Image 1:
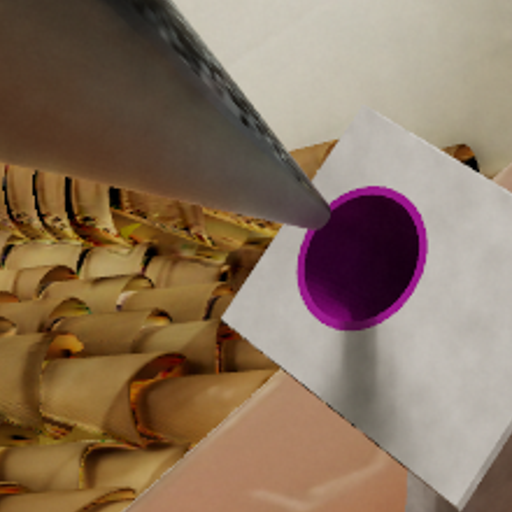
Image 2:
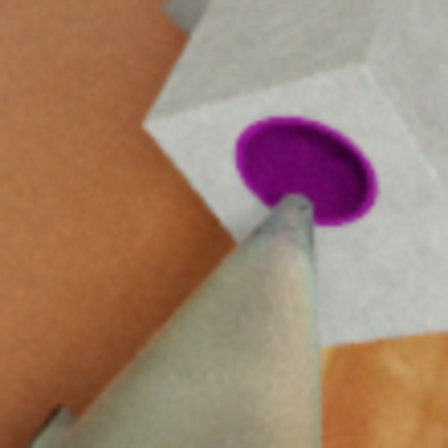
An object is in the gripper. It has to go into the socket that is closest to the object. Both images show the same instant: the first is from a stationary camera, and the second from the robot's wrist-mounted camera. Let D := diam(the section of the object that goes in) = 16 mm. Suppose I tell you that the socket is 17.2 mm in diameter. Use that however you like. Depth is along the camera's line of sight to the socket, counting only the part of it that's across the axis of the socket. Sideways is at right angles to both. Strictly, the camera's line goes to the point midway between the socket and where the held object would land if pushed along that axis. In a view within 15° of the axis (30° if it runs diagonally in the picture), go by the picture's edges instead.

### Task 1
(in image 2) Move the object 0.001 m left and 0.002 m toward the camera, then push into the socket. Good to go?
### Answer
No. That move goes the wrong way. Move the object 0.001 m left and 0.002 m away from the camera. Then guide it straight in.
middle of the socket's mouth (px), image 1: (360,257)
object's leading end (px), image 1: (325,220)
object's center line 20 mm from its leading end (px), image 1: (224,156)
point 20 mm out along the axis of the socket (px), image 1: (266,207)
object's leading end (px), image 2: (300,197)
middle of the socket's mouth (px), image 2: (305,172)
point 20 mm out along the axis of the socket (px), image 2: (272,251)
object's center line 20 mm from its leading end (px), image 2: (270,280)
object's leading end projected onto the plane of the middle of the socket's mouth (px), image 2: (313,164)
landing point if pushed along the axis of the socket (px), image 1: (363,241)
